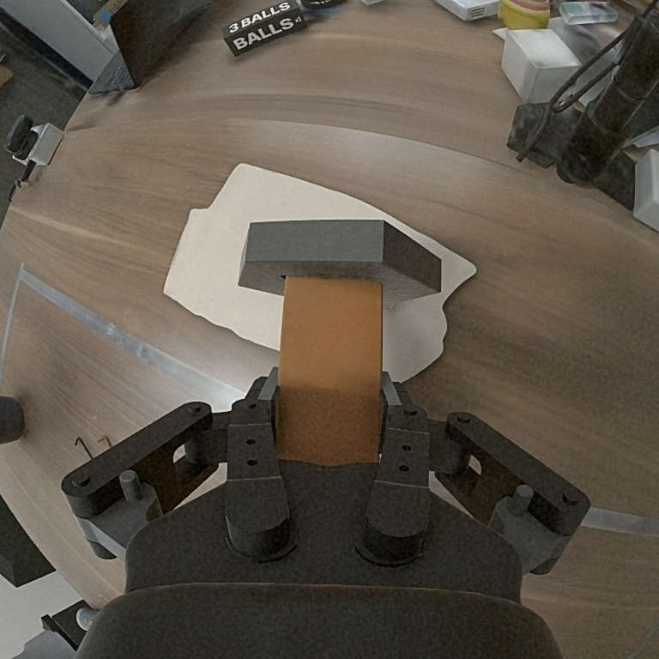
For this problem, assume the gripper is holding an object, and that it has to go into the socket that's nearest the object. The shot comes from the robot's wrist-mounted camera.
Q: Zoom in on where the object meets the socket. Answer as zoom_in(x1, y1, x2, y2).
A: zoom_in(160, 240, 500, 580)
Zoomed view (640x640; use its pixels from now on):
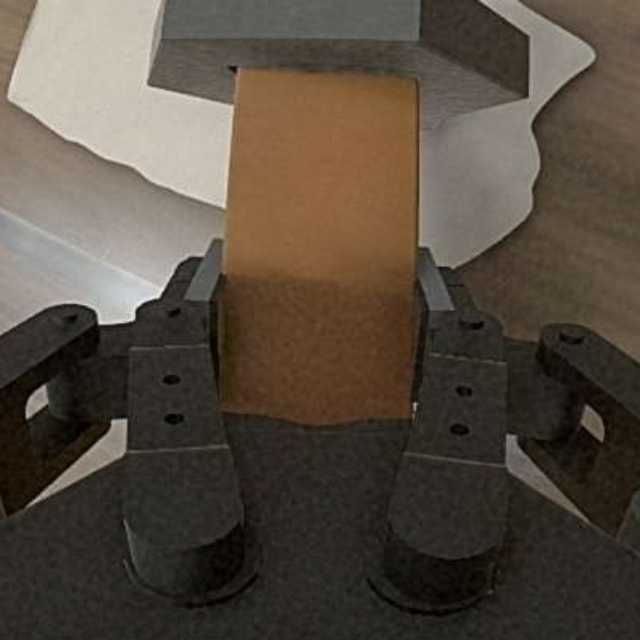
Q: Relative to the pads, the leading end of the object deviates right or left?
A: Right
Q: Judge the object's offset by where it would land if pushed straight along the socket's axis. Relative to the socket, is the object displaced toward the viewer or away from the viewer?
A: Toward the viewer
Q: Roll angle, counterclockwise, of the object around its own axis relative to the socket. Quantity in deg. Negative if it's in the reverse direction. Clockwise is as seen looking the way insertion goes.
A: -11
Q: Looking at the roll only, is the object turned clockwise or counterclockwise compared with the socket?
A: Clockwise
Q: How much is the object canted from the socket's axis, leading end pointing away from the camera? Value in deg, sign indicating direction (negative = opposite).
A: 9
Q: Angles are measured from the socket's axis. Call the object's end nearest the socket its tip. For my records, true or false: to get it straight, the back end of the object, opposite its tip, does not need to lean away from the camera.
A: False
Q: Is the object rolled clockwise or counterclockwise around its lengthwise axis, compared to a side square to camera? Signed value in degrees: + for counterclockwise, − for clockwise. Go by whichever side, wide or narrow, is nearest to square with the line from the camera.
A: 0
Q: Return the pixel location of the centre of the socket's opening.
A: (326, 90)
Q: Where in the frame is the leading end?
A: (326, 106)
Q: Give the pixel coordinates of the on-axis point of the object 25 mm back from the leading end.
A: (319, 199)
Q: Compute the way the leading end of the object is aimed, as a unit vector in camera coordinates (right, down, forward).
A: [0.07, -0.97, 0.24]
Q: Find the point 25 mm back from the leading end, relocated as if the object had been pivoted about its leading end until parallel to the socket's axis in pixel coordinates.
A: (319, 201)
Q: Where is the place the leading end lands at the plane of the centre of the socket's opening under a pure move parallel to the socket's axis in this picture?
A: (328, 77)
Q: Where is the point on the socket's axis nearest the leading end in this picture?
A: (324, 116)
